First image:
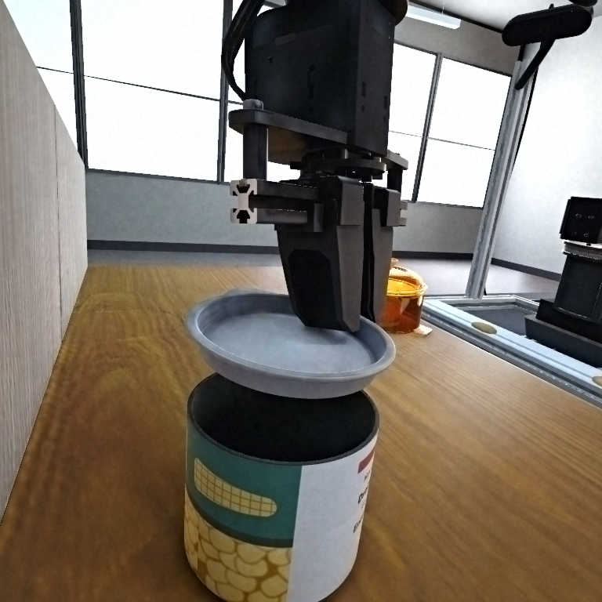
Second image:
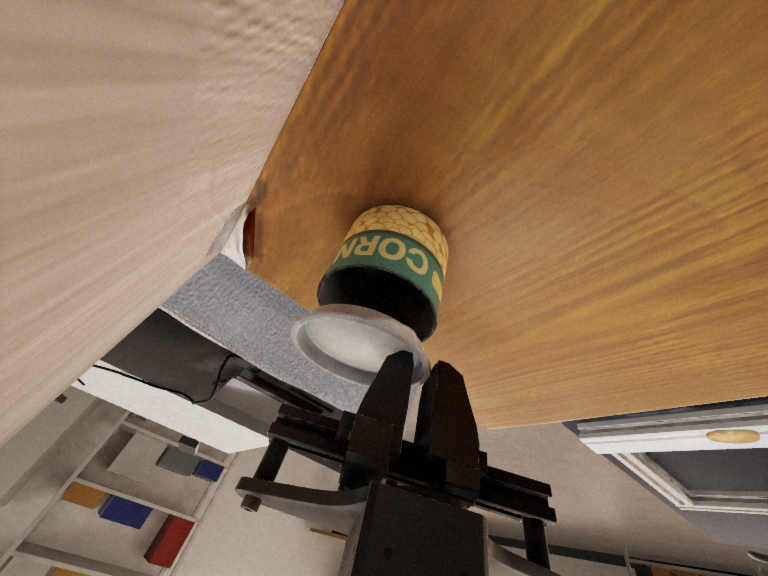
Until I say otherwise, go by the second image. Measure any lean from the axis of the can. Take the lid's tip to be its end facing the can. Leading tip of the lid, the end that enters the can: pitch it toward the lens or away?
Away
